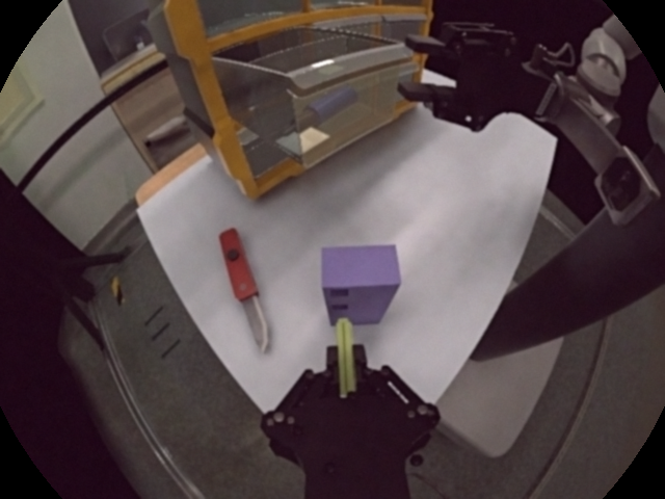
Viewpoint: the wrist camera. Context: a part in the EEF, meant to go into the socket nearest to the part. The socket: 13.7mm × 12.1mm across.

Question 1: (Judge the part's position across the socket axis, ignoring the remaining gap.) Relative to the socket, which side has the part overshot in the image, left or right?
Right
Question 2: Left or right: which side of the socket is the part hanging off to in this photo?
right
